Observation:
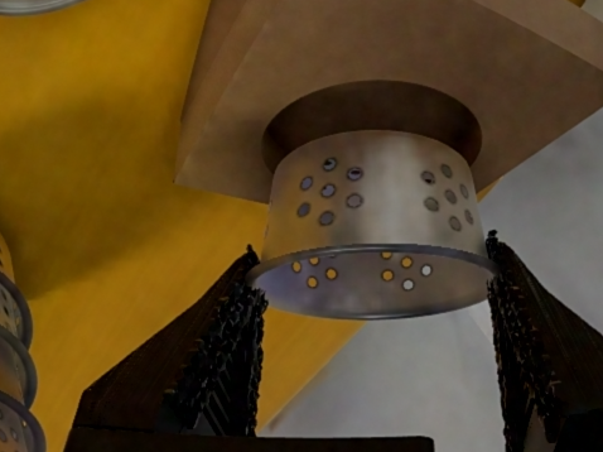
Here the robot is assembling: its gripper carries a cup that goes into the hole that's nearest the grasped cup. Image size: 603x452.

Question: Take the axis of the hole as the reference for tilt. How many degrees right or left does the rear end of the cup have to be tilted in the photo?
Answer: 2° right.
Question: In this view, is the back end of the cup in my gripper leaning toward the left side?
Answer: Yes
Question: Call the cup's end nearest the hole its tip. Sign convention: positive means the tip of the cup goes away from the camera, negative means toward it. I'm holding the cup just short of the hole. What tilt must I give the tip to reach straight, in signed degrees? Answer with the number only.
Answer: 5
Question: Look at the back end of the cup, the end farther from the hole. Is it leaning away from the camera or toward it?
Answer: Away
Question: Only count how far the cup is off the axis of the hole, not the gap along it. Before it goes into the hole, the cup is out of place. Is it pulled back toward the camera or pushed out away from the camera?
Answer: Pushed out
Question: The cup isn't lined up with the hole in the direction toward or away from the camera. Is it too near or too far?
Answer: Too far
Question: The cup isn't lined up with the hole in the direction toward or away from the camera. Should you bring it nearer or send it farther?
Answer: Nearer
